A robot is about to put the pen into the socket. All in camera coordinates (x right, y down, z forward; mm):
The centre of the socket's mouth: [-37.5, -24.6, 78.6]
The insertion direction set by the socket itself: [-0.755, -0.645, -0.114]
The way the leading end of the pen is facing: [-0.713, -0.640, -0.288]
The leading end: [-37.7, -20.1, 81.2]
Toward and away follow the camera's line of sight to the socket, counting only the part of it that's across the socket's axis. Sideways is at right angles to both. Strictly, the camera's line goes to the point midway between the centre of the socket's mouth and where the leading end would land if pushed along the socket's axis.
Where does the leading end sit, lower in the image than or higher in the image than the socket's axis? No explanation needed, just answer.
Lower

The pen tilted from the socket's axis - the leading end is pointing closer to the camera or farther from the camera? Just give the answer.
Closer

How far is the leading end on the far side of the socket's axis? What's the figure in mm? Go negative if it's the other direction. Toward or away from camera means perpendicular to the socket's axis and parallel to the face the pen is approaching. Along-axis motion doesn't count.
2.7
